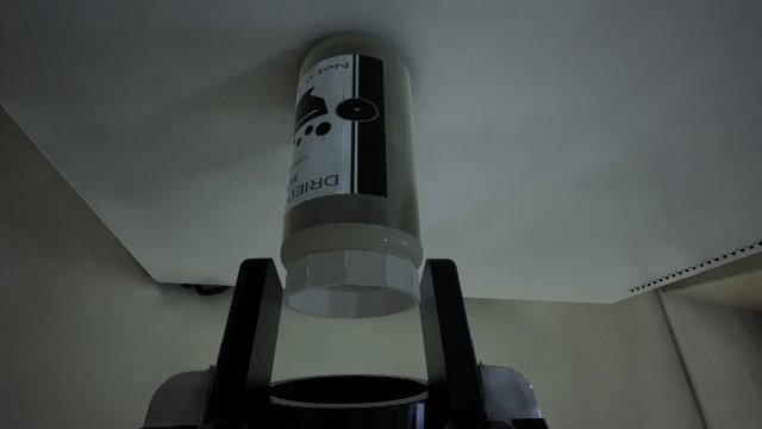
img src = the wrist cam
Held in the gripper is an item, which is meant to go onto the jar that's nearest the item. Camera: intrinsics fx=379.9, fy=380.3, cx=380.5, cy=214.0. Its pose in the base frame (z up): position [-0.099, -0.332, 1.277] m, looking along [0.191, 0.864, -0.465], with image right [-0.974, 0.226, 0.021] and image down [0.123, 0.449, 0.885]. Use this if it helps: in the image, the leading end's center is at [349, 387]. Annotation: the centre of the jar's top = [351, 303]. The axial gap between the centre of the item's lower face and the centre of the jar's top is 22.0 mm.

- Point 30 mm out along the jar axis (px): [350, 424]
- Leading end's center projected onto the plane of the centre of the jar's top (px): [350, 295]

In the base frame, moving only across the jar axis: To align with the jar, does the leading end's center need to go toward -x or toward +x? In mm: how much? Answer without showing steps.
2.2 mm +x

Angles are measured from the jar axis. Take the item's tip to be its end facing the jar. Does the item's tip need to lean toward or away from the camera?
It needs to lean away from the camera.

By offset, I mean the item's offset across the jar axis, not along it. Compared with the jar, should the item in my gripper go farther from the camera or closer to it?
It should go farther from the camera.

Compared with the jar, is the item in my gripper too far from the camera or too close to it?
It's too close to the camera.

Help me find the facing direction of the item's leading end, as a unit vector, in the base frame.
[-0.06, -0.21, -0.98]

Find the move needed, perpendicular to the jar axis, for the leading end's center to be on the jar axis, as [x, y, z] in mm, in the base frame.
[2.2, 8.3, 0.0]

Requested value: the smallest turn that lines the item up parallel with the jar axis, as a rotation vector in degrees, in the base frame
[12, -4, 0]
